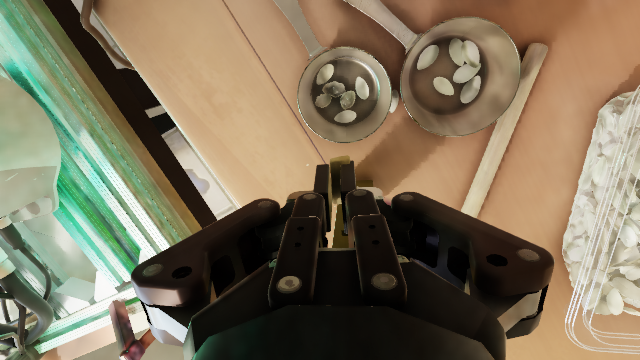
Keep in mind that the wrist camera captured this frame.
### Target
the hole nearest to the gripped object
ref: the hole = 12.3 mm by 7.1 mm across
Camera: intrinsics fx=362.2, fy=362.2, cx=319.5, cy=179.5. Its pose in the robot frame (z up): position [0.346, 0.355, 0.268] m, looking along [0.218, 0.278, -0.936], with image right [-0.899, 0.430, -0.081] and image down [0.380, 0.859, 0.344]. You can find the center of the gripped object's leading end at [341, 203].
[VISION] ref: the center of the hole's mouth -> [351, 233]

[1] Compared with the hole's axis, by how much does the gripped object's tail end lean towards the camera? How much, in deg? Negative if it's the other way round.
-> 5
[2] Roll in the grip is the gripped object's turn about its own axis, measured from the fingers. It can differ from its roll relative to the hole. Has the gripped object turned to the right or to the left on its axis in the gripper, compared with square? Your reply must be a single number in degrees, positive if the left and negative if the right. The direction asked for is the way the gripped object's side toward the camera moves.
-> 1
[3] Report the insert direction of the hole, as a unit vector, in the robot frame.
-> [0.35, 0.94, 0.00]
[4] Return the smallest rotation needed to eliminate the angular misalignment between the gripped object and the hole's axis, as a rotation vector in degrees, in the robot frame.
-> [4, -2, 2]
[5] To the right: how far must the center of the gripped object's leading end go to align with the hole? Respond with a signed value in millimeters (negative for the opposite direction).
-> 4.7
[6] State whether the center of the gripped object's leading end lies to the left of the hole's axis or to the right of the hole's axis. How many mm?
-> Left, 4.7 mm
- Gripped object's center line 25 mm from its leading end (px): [339, 161]
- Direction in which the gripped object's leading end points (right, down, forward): [0.06, 0.91, 0.41]
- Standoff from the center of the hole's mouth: 18.6 mm
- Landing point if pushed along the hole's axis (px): [343, 233]
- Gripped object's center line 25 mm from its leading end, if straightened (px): [337, 159]
